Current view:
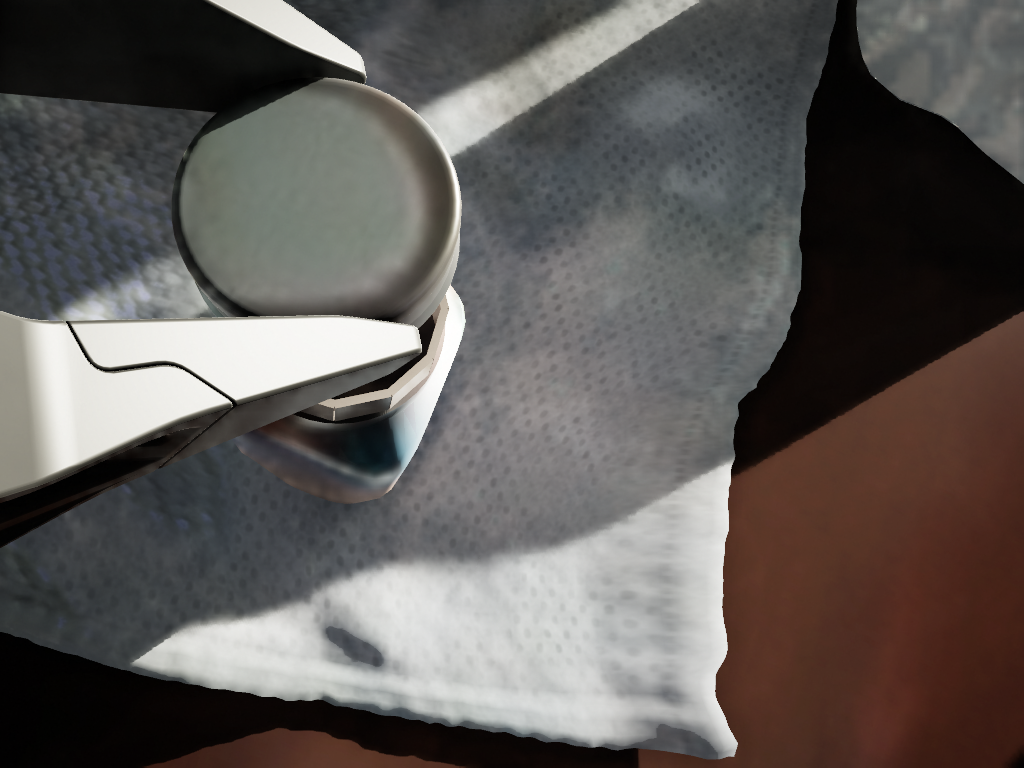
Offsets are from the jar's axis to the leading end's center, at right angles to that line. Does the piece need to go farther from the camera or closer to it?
Closer to the camera, by 7.7 mm.

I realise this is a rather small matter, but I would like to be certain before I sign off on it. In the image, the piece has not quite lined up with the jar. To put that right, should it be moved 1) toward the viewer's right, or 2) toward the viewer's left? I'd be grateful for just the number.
1

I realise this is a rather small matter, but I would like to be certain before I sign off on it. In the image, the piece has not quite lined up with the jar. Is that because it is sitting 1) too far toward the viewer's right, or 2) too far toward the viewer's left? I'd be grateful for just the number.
2

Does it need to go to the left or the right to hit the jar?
right

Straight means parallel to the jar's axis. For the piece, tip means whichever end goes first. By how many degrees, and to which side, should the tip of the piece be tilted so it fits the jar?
5° to the left

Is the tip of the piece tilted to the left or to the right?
The tip is tilted to the right.
